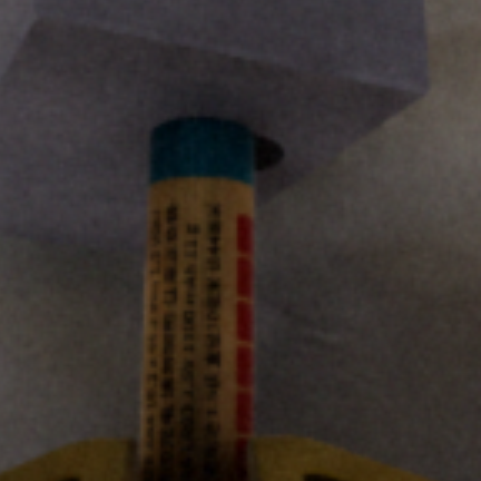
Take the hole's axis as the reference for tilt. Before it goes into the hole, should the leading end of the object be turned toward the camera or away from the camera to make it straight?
away

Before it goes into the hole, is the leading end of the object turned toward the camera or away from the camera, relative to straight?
toward

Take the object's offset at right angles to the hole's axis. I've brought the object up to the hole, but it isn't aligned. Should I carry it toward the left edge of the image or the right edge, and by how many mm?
The right edge, 2 mm

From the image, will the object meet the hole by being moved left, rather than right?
No

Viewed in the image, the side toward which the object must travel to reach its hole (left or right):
Right

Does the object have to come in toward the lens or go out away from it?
out

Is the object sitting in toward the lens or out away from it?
in

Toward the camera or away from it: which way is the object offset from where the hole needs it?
Toward
